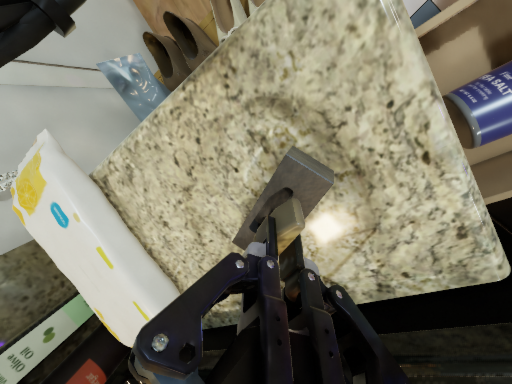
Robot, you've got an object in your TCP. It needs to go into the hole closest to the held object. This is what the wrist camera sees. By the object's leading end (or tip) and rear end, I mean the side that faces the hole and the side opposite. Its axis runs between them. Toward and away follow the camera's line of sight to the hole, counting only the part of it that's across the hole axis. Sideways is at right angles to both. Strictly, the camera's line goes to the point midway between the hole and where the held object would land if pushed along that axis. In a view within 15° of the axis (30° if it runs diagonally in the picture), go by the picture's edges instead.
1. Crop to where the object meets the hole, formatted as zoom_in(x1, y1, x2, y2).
zoom_in(220, 140, 340, 260)
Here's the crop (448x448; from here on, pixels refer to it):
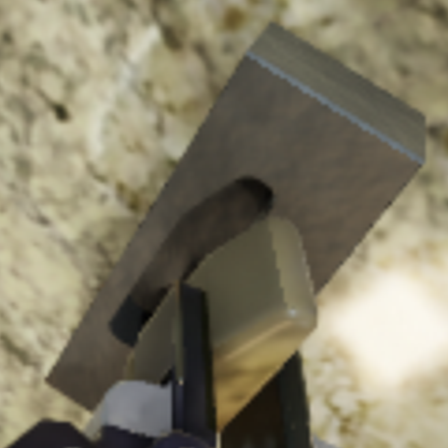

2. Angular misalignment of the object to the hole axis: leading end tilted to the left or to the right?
left

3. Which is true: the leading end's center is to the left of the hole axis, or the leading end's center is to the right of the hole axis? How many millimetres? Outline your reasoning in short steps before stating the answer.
Leading end at [205, 296], hole at [186, 267]
Gap along the axis ≈ 11.1 mm
Pushed straight in, it lands at [216, 272]
Its miss has a component of 29.5 px to the right
Scale that way ≈ 4.4 px/mm
Offset = 29.5 / 4.4 = 6.7 mm
So: right, 6.7 mm

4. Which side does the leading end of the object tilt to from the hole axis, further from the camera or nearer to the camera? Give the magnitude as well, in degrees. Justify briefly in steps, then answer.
Leading end at [205, 296]
10 mm back along its center line: [207, 331]
If it were straight, that would be at [194, 320]
The difference has a component of 5.2 px further from the camera
At about 4.02 px/mm, that's 5.2 / 4.02 = 1.3 mm
Its rear end leans asin(1.3 / 10) = 7° that way, so its leading end points nearer to the camera
So: nearer, 7 degrees
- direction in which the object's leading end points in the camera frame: [0.02, -0.61, 0.79]
